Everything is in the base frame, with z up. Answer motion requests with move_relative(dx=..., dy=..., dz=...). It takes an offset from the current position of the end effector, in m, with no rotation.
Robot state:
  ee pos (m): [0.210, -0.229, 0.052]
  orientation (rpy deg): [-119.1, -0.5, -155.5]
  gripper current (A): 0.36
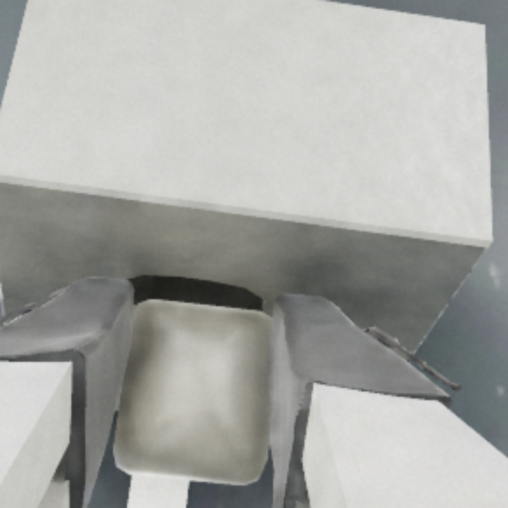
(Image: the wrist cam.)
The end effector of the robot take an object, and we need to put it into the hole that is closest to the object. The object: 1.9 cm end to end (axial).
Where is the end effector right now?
[0.210, -0.229, 0.052]

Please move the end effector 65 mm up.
move_relative(dx=0.000, dy=0.000, dz=0.065)
